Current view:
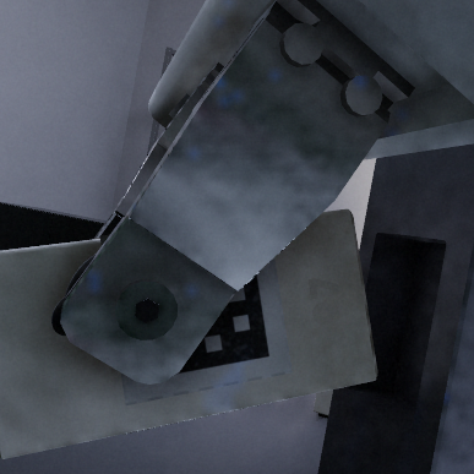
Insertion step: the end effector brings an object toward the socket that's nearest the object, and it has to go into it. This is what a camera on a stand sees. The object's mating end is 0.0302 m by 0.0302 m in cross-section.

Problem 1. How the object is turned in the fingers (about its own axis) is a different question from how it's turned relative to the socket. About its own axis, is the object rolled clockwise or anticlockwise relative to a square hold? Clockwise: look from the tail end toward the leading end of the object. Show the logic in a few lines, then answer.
Across its leading end, its midline runs from (329, 218) to (353, 374)
Square in the fingers, that would run from (332, 217) to (349, 372)
So it's rolled about 9° anticlockwise
Answer: Anticlockwise

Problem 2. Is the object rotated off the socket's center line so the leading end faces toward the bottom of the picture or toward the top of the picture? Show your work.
Leading end at (341, 296)
50 mm back along its center line: (57, 343)
If it were straight, that would be at (58, 251)
The difference has a component of 91.3 px toward the bottom of the picture
At about 6.06 px/mm, that's 91.3 / 6.06 = 15.1 mm
Its tail end leans asin(15.1 / 50) = 18° that way, so its leading end points toward the top of the picture
Answer: Up

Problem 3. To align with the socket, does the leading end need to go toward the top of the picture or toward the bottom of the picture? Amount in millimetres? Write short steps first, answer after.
Leading end at (341, 296), socket at (391, 322)
Gap along the axis ≈ 7.5 mm
Pushed straight in, it lands at (377, 301)
Its miss has a component of 18.4 px toward the top of the picture
Scale that way ≈ 5.3 px/mm
Offset = 18.4 / 5.3 = 3.5 mm
Answer: Down, 3.5 mm

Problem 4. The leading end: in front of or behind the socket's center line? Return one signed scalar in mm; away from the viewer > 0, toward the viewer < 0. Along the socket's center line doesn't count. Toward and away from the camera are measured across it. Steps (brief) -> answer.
Leading end at (341, 296), socket at (391, 322)
Gap along the axis ≈ 7.5 mm
Pushed straight in, it lands at (377, 301)
Its miss has a component of 17.4 px away from the viewer
Scale that way ≈ 2.04 px/mm
Offset = 17.4 / 2.04 = 8.5 mm
Answer: 8.5

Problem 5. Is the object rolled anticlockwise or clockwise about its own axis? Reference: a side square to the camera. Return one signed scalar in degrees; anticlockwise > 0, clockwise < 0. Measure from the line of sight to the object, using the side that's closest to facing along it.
-1

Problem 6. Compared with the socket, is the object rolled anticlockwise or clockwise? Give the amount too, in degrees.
Anticlockwise, 9°

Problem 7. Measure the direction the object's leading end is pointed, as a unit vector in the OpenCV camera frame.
[0.92, -0.14, 0.35]

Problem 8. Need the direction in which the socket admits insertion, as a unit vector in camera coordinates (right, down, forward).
[0.91, 0.16, 0.38]

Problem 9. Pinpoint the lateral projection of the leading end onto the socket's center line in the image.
(353, 317)

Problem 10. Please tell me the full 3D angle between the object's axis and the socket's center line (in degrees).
18°
